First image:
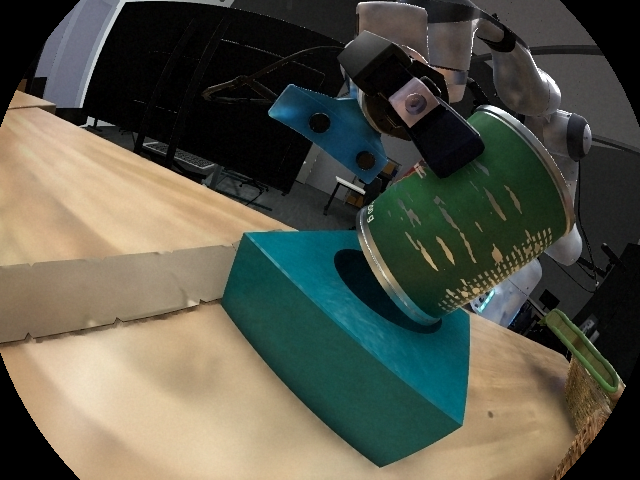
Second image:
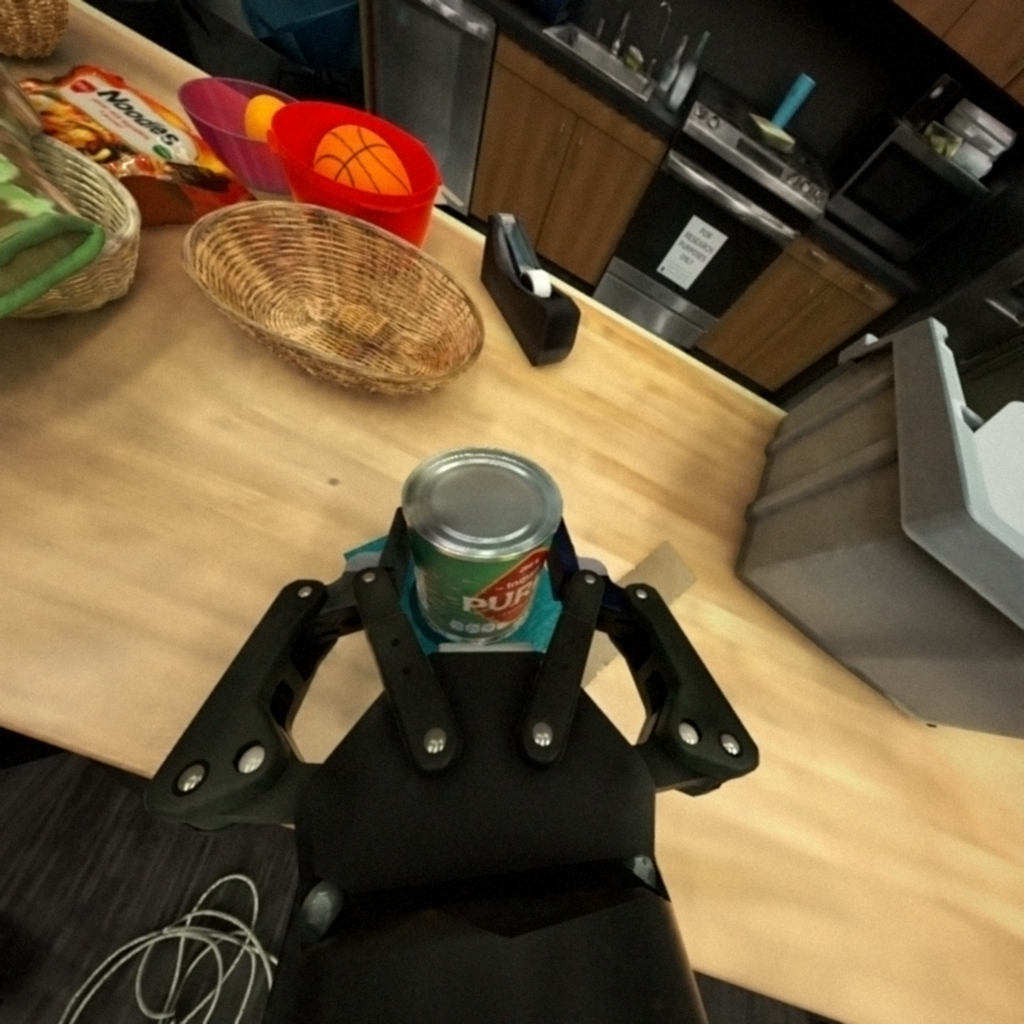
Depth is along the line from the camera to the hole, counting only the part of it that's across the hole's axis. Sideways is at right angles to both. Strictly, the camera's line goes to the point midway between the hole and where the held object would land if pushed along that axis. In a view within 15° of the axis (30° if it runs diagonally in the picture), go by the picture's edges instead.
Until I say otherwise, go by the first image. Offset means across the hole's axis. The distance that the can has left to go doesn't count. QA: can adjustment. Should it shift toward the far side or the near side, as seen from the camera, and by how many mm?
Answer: Far side, 2.9 mm

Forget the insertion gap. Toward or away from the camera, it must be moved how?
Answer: Away from the camera

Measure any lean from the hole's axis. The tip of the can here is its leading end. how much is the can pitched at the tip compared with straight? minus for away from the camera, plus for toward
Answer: -6°

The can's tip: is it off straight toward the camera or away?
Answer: Away, by 6°.

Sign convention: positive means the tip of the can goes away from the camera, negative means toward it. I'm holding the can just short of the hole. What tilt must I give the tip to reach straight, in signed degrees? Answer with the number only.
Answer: -6

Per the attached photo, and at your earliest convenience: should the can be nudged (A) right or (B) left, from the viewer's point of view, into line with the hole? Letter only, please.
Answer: A

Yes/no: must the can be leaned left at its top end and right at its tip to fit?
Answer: yes

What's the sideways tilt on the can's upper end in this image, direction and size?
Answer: Right, 21°
